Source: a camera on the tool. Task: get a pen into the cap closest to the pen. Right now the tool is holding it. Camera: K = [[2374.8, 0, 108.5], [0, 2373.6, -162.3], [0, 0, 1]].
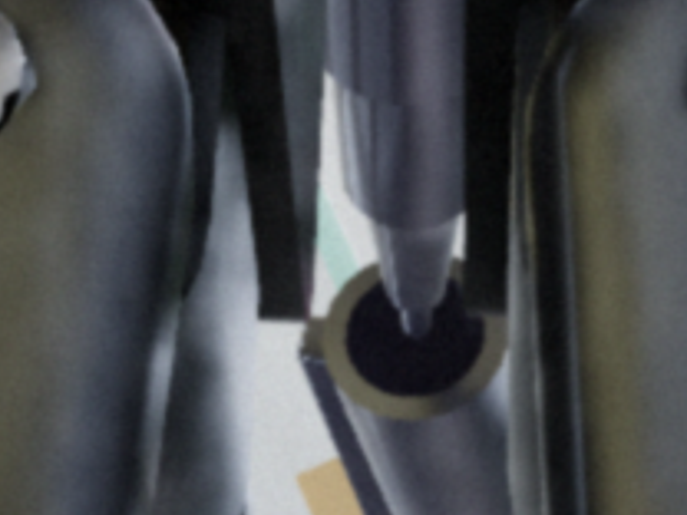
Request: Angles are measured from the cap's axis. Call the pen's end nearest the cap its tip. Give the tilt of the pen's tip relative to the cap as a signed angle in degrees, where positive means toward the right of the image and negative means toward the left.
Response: -9°
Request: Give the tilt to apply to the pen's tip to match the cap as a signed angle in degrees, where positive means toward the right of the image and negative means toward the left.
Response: +9°
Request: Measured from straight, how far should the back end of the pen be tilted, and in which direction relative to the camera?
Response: 3°, toward the camera
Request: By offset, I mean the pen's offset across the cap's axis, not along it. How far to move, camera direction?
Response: 1.7 mm away from the camera.
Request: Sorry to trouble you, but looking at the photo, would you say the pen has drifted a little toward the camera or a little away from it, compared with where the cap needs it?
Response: toward
